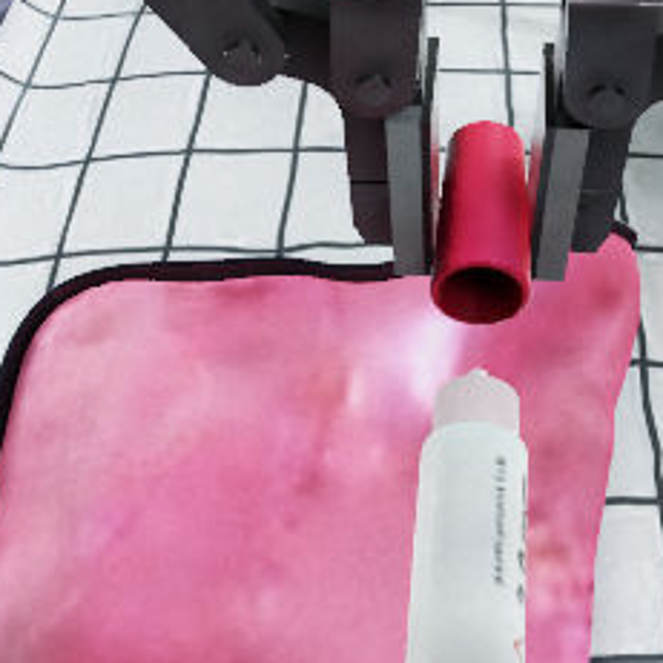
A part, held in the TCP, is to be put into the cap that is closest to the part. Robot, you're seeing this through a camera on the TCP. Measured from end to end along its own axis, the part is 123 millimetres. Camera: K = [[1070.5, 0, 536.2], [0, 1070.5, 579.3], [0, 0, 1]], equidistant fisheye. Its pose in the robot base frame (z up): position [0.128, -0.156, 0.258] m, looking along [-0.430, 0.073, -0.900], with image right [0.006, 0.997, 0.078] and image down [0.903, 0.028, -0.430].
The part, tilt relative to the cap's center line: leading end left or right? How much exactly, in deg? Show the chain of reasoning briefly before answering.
Leading end at (478,371)
30 mm back along its center line: (470,539)
If it were straight, that would be at (473,548)
The difference has a component of 3.1 px left
At about 7.35 px/mm, that's 3.1 / 7.35 = 0.4 mm
Its tail end leans asin(0.4 / 30) = 1° that way, so its leading end points right
=> Right, 1°
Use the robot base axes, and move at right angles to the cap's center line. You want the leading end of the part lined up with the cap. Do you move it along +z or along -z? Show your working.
Move right ≈ 0.0 mm, along [0.00, 1.00, 0.01]
Move farther from the camera ≈ 1.7 mm, along [0.00, 0.01, -1.00]
z: 0.0 × 0.01 + 1.7 × -1.0 = -1.7 mm
=> -z
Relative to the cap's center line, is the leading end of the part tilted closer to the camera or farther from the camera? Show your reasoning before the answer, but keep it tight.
If it were straight, the part would be seen about 54° from end-on
It's seen about 49° from end-on
Its tail end leans 54 - 49 = 5° closer to the camera, so its leading end points farther from the camera
=> Farther
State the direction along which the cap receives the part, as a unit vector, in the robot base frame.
[-1.00, 0.00, 0.00]
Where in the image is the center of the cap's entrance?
(480,295)
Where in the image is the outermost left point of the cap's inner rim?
(437,294)
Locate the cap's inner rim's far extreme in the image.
(479,322)
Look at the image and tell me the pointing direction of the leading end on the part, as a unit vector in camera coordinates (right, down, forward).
[0.00, -0.87, 0.50]
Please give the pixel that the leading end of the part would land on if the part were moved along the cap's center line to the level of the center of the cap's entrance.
(480,288)
